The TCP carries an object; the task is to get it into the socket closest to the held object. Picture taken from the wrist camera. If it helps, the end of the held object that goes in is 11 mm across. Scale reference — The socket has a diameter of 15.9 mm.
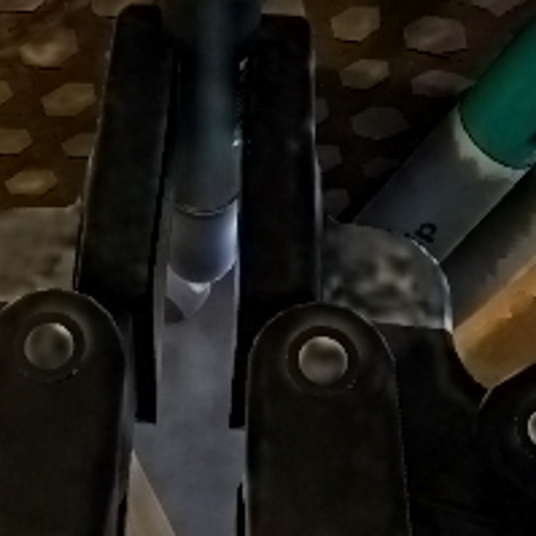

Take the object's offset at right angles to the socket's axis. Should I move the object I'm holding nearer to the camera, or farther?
I should move it farther.
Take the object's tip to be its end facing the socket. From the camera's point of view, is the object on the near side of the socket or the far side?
The near side.
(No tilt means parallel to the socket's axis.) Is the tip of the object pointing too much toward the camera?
No
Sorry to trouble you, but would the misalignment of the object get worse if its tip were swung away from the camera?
Yes
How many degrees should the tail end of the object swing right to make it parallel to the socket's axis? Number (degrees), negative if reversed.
5
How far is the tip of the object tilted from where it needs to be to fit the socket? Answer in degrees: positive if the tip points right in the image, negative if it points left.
+5°
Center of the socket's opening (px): (162, 274)
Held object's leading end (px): (198, 283)
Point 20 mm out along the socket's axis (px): (175, 229)
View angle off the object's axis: 16 degrees
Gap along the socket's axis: 10 mm
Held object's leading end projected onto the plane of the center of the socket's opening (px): (190, 304)
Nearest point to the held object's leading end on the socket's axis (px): (168, 252)
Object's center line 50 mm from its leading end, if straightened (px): (245, 156)
